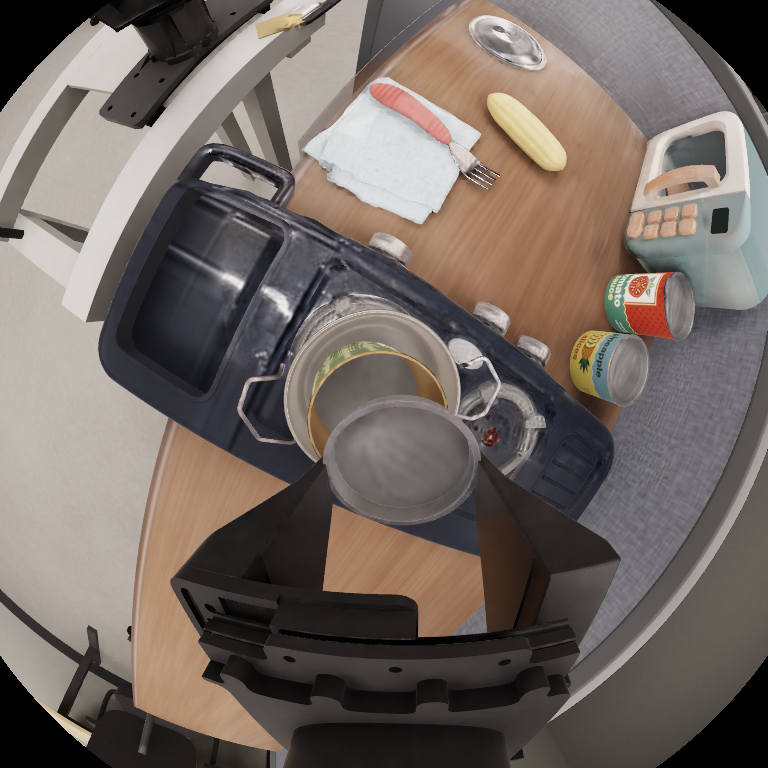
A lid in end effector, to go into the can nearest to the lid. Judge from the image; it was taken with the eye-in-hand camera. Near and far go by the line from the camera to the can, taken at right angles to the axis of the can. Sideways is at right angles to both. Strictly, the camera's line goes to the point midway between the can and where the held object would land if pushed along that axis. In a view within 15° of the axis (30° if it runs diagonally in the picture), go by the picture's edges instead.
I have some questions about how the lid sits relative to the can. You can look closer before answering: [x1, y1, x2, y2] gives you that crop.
[270, 260, 550, 540]
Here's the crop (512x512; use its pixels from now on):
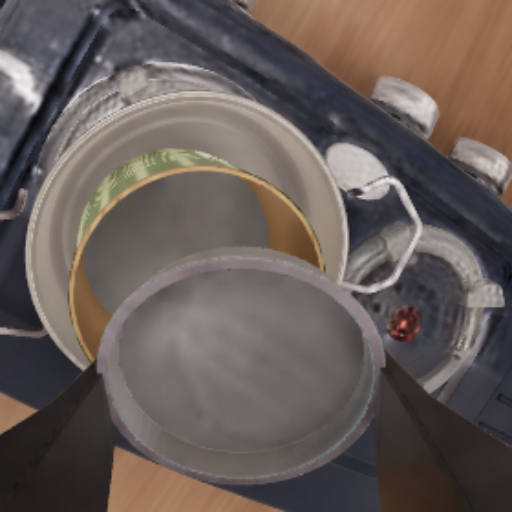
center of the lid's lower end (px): [241, 359]
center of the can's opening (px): [201, 296]
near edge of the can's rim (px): [145, 183]
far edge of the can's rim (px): [249, 394]
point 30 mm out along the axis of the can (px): [224, 346]
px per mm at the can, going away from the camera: 3.9
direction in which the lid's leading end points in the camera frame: [0.06, -0.39, 0.92]
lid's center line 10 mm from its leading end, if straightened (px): [250, 378]
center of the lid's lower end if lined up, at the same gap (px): [207, 310]
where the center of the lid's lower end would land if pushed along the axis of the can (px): [232, 343]
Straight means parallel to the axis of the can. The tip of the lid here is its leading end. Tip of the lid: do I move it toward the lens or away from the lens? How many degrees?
Away from the lens, 5°
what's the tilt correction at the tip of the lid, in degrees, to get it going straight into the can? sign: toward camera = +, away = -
-5°
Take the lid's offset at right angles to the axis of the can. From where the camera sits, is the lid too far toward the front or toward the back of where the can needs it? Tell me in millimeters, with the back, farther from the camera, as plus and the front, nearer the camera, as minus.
+14.8 mm
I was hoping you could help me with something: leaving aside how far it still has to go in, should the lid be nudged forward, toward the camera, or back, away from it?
forward
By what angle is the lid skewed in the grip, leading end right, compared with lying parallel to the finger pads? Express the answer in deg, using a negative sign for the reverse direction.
0
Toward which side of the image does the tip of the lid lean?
Right
